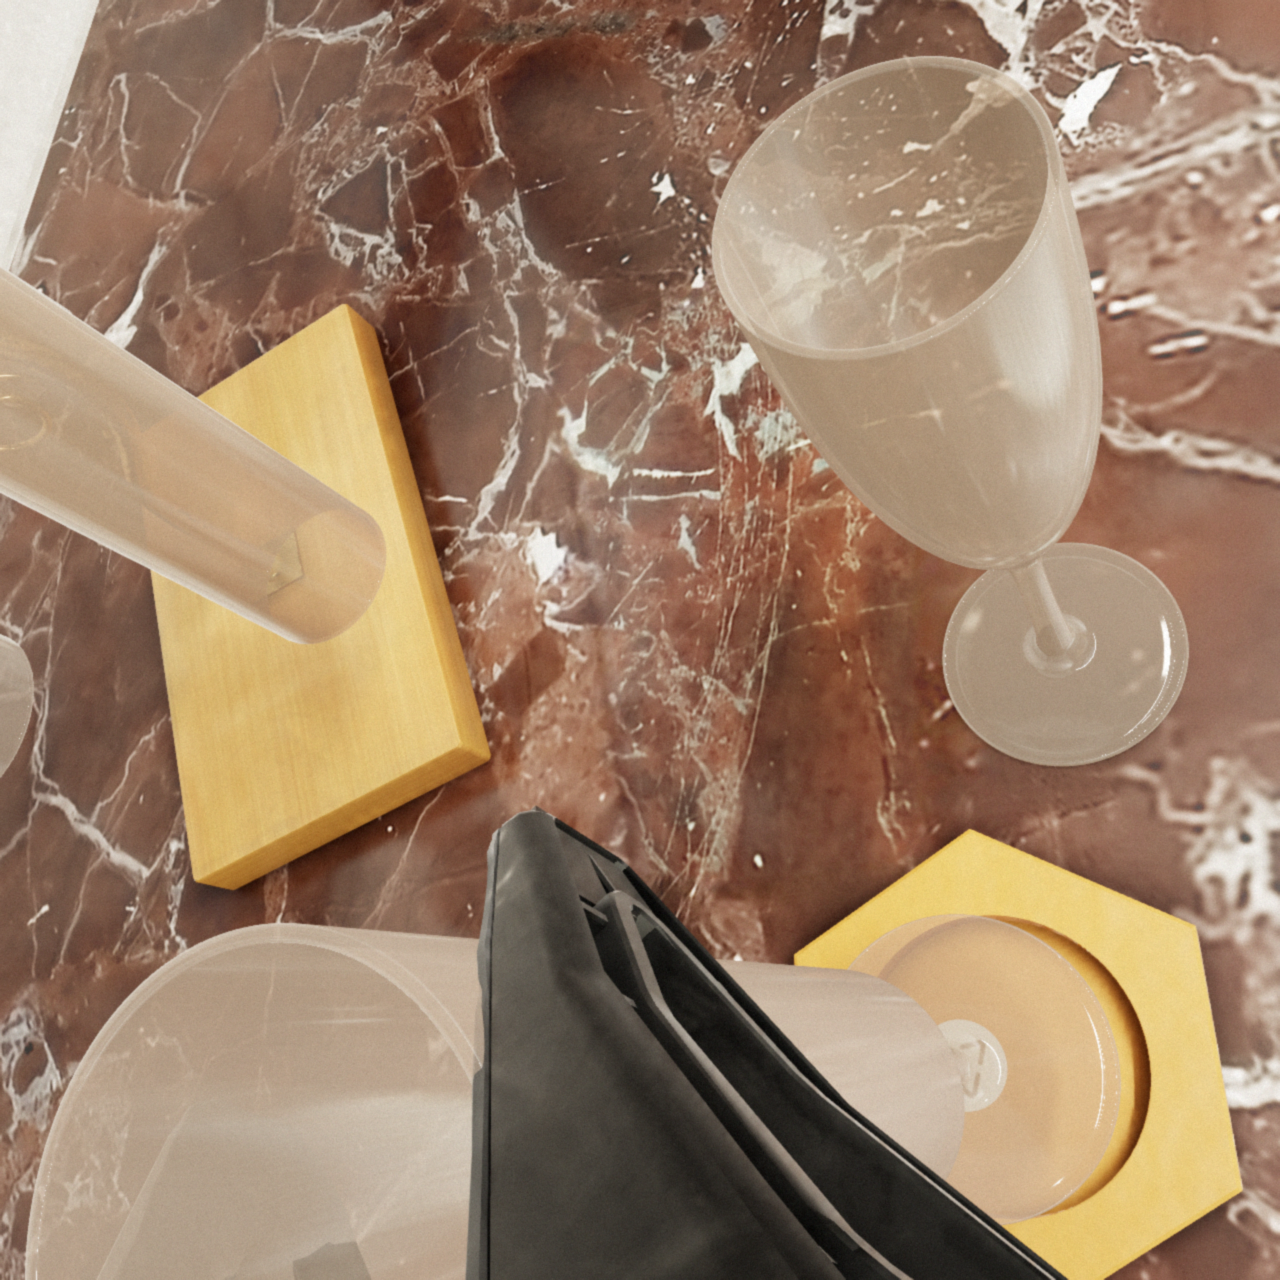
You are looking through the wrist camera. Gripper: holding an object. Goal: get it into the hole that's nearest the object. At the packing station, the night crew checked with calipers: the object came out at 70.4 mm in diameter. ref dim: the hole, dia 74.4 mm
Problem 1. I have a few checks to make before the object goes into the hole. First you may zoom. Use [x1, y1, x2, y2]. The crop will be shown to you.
[710, 710, 1280, 1280]
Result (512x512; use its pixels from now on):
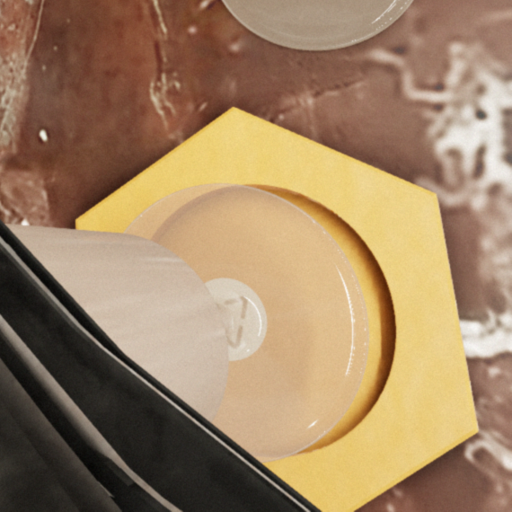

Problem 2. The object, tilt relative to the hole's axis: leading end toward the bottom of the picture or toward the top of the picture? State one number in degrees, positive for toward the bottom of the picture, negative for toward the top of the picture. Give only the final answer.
-4.6

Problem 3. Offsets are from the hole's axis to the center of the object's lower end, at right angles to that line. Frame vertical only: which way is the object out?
Toward the bottom

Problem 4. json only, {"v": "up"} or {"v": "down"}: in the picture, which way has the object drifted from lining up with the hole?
{"v": "down"}

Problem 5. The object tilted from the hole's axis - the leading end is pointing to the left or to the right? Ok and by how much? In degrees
Right, 0.6 degrees

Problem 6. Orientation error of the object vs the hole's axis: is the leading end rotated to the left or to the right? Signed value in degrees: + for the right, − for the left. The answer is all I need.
0.6

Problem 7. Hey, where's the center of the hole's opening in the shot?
[256, 315]

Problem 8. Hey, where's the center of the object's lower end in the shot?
[228, 318]

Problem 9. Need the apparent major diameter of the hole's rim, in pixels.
281 px

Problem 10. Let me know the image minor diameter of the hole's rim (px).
256 px

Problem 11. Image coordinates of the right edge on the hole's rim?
[394, 313]

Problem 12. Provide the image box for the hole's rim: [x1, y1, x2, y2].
[130, 184, 394, 457]

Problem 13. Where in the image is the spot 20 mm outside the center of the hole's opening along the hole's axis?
[243, 312]

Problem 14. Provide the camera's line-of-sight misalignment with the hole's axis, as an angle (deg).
9.8 degrees

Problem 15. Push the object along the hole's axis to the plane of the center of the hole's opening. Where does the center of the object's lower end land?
[247, 322]
